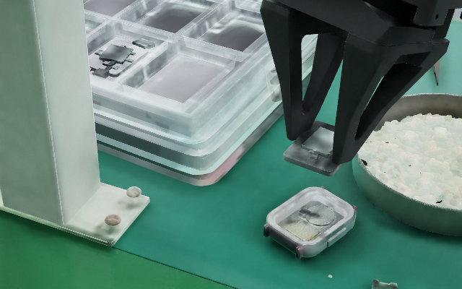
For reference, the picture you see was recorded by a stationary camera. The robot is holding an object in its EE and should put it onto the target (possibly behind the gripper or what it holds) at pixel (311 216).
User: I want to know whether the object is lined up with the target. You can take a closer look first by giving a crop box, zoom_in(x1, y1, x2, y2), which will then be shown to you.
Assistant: zoom_in(210, 60, 420, 270)
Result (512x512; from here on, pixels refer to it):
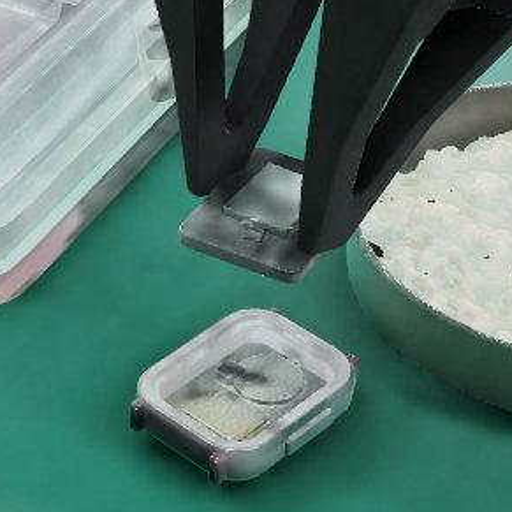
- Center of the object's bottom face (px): [273, 218]
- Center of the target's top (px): [246, 380]
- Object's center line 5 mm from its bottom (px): [275, 200]
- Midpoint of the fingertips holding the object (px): [263, 220]
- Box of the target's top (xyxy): [151, 320, 340, 445]
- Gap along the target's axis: 32.5 mm
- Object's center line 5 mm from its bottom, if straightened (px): [275, 200]
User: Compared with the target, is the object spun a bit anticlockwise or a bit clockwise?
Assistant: anticlockwise
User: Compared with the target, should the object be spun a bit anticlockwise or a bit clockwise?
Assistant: clockwise
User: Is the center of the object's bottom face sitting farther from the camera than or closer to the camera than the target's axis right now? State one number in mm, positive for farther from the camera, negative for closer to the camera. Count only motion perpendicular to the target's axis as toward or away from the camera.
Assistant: 16.9
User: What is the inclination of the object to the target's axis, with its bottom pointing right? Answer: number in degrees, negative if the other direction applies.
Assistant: 0.1
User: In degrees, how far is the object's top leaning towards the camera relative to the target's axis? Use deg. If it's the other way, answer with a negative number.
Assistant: 1.0
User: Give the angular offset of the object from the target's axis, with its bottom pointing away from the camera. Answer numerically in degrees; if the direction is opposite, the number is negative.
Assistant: 1.0
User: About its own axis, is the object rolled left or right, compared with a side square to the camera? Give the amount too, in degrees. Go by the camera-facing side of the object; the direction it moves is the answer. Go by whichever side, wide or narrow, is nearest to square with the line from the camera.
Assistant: 23.6° left
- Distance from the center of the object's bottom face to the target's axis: 17.2 mm
